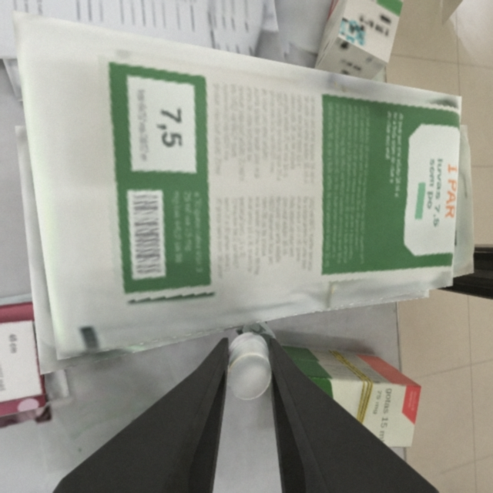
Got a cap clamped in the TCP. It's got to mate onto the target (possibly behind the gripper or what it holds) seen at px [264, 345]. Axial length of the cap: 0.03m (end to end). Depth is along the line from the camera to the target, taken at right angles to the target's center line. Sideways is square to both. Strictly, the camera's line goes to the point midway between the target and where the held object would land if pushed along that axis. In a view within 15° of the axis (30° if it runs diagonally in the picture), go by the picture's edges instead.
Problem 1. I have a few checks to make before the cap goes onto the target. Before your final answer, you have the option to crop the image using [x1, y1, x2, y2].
[180, 300, 290, 410]
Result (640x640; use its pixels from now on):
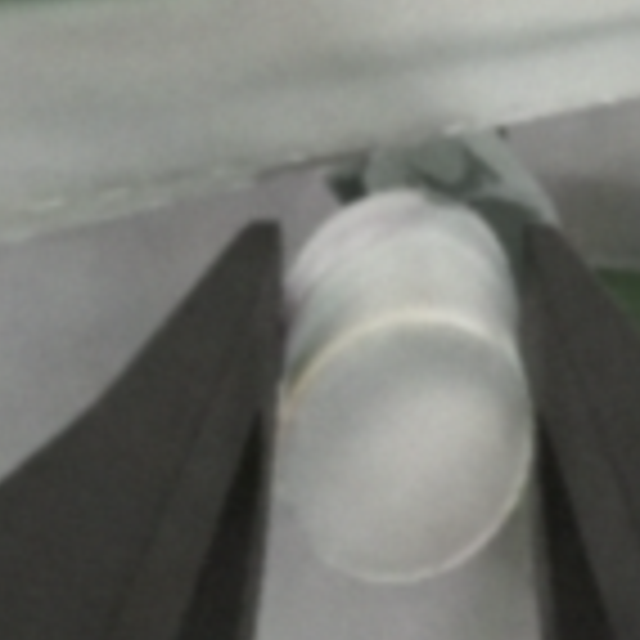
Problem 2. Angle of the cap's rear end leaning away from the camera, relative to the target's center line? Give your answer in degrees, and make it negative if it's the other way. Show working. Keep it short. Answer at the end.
Leading end at (395, 301)
20 mm back along its center line: (401, 391)
If it were straight, that would be at (446, 433)
The difference has a component of 53.8 px towards the camera
At about 11.97 px/mm, that's 53.8 / 11.97 = 4.5 mm
Its rear end leans asin(4.5 / 20) = 13° that way, so its leading end points away from the camera
=> -13
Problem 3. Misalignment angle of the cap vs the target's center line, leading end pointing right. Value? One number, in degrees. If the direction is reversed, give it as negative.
5
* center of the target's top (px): (490, 266)
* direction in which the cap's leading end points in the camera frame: [-0.02, 0.16, 0.99]
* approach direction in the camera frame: [-0.19, -0.01, 0.98]
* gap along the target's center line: 3.9 mm
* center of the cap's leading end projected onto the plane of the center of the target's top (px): (387, 280)
